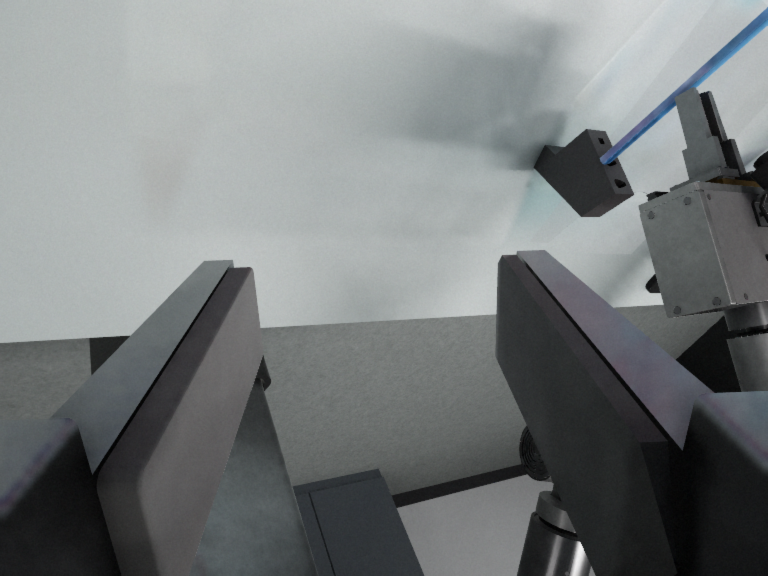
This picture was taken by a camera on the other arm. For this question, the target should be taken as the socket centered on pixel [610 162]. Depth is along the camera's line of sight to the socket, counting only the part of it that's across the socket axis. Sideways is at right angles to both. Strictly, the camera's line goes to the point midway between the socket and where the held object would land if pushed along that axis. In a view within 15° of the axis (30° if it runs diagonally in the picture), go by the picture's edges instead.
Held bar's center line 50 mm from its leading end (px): (649, 122)
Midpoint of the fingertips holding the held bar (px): (693, 95)
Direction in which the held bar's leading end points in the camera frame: [-0.43, 0.48, 0.77]
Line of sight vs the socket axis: 62 degrees
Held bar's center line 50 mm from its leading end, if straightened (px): (651, 127)
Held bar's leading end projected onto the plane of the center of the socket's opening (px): (603, 162)
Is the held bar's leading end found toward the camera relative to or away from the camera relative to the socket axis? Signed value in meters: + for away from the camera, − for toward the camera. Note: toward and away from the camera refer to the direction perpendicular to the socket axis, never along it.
-0.0114
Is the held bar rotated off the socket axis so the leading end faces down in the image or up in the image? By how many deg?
Down, 5 degrees
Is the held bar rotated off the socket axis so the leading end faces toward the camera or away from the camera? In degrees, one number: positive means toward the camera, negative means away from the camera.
+3
